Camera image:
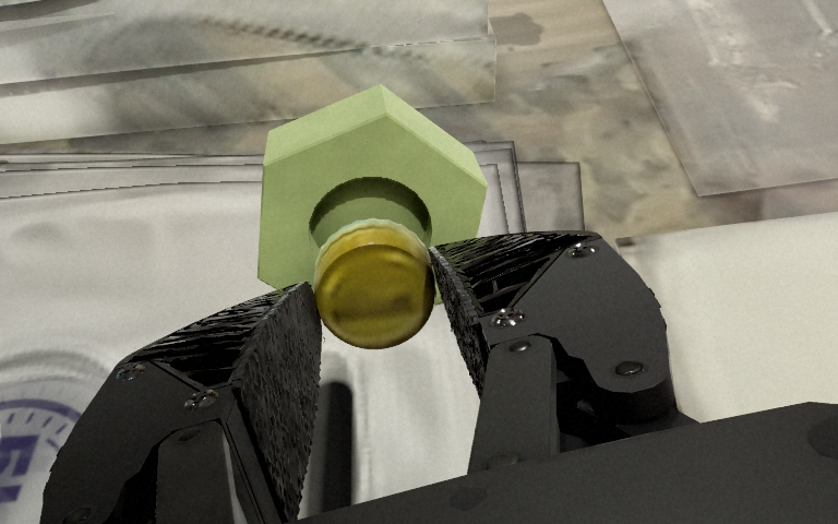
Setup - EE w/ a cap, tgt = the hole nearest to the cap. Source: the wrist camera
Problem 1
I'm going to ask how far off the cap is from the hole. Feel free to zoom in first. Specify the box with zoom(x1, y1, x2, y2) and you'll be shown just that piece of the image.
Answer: zoom(230, 100, 490, 360)
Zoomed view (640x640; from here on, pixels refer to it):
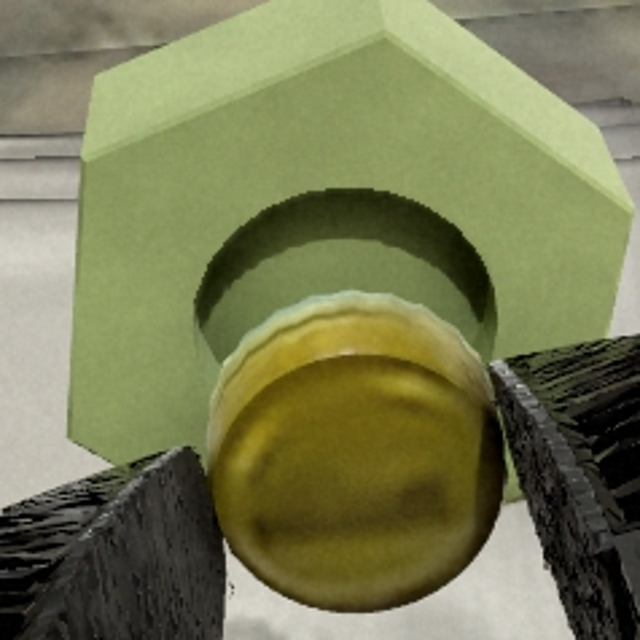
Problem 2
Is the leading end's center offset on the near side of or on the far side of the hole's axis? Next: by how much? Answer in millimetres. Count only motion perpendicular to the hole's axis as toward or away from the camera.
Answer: far side, 2 mm
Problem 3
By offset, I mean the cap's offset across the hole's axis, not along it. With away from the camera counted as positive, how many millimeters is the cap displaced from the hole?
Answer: 2 mm
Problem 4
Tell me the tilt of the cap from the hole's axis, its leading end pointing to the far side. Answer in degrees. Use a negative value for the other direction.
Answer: 6
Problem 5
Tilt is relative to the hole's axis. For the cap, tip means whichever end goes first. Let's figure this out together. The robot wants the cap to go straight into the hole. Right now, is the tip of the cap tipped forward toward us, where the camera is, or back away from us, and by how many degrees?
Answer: Back away from us, 6 degrees.
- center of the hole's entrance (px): (346, 328)
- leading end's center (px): (353, 425)
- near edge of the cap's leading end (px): (337, 290)
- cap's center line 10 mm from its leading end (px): (358, 471)
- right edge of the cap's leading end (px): (497, 409)
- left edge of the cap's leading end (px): (207, 442)
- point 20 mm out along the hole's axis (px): (357, 425)
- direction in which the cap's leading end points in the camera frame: [-0.10, -0.41, 0.91]
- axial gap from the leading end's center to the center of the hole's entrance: 17 mm
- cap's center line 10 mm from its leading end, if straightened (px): (359, 481)
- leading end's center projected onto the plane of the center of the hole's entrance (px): (343, 341)
